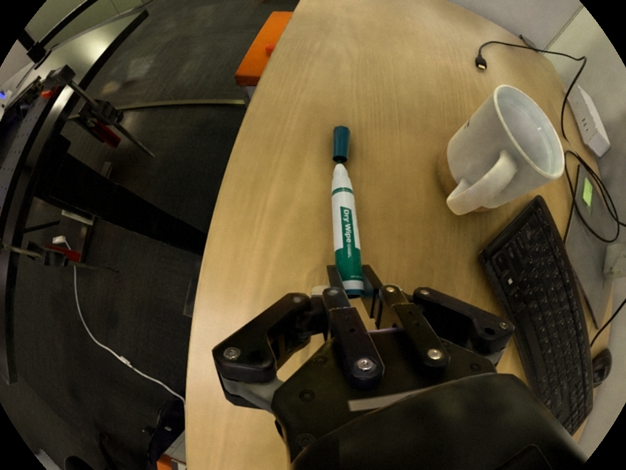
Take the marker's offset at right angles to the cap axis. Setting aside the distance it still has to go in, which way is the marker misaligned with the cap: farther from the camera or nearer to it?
Nearer
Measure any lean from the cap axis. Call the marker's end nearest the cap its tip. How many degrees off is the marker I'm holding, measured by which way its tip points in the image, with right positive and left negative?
-7°
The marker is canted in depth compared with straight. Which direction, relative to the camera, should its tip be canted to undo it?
Toward the camera
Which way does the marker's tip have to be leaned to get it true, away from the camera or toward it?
Toward
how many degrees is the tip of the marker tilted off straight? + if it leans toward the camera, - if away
-14°
